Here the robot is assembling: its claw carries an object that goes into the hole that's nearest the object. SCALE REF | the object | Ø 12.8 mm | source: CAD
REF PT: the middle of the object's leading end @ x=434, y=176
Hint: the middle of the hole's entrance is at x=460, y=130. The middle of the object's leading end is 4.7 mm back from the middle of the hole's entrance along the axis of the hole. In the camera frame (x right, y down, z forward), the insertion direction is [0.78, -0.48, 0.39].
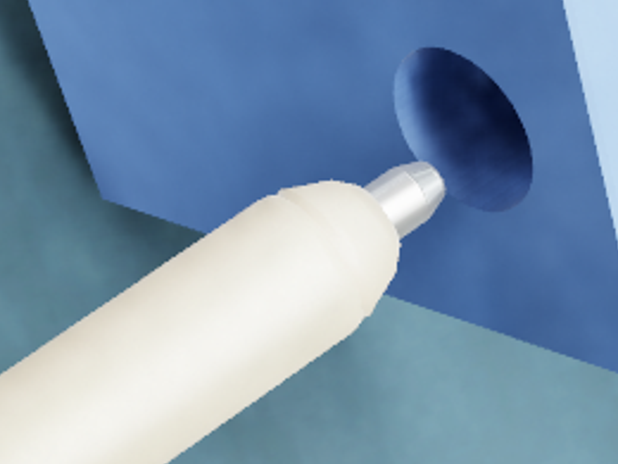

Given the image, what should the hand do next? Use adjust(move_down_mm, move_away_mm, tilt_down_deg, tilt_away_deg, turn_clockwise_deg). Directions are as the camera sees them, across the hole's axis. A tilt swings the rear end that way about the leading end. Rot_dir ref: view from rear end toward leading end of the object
adjust(-1.9, 0.2, -1, -12, 0)
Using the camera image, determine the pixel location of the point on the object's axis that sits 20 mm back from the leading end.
x=236, y=313
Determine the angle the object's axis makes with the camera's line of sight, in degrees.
69°
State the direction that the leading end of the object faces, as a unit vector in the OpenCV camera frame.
[0.82, -0.54, 0.19]
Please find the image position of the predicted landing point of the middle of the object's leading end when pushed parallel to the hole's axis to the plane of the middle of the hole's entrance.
x=475, y=149
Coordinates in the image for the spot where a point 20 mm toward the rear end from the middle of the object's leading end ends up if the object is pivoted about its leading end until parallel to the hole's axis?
x=250, y=300
